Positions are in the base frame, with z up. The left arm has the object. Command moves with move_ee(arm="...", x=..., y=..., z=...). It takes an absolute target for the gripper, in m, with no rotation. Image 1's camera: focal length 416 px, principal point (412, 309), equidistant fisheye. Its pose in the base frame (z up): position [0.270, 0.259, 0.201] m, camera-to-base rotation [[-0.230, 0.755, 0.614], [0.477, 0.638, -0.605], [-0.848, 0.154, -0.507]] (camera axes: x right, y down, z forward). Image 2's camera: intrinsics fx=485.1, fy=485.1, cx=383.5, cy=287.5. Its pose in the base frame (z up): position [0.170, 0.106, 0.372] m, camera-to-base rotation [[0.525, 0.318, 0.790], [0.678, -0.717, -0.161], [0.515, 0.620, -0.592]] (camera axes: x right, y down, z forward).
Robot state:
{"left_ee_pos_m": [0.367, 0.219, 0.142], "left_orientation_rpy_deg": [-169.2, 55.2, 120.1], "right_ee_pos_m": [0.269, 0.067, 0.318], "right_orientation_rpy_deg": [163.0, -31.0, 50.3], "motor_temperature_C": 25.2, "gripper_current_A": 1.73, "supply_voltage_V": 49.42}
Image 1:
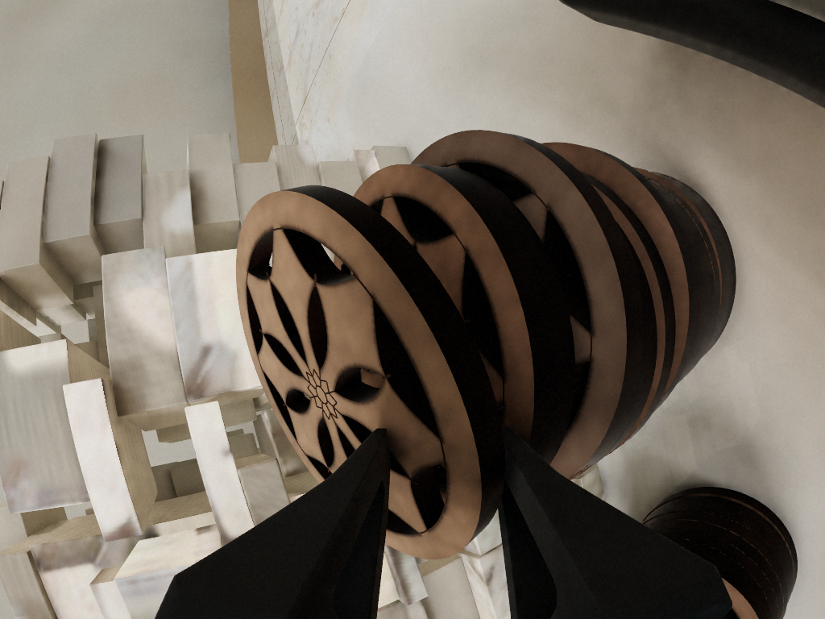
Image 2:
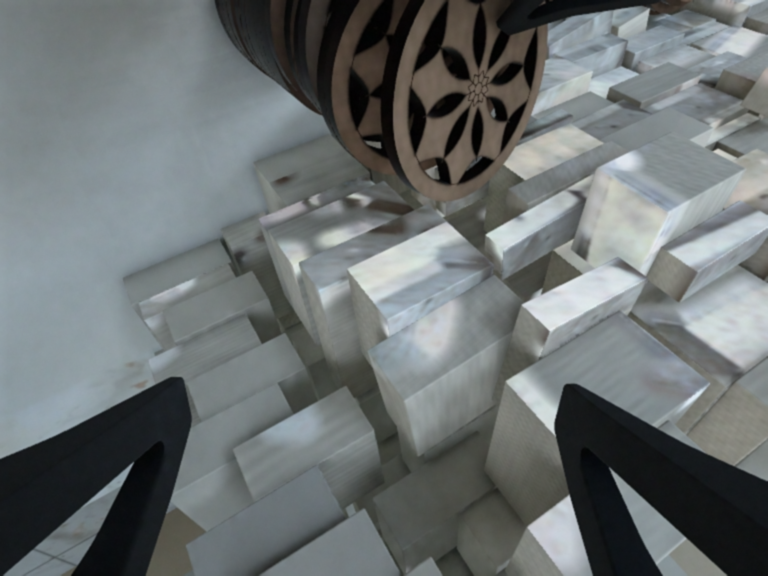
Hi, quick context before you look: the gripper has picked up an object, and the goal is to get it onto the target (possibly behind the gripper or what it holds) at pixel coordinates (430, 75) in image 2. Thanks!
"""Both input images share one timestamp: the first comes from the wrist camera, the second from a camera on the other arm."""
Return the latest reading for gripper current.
1.73 A
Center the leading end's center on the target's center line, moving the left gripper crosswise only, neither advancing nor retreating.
move_ee(arm="left", x=0.364, y=0.212, z=0.142)
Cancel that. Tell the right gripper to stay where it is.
move_ee(arm="right", x=0.269, y=0.067, z=0.318)
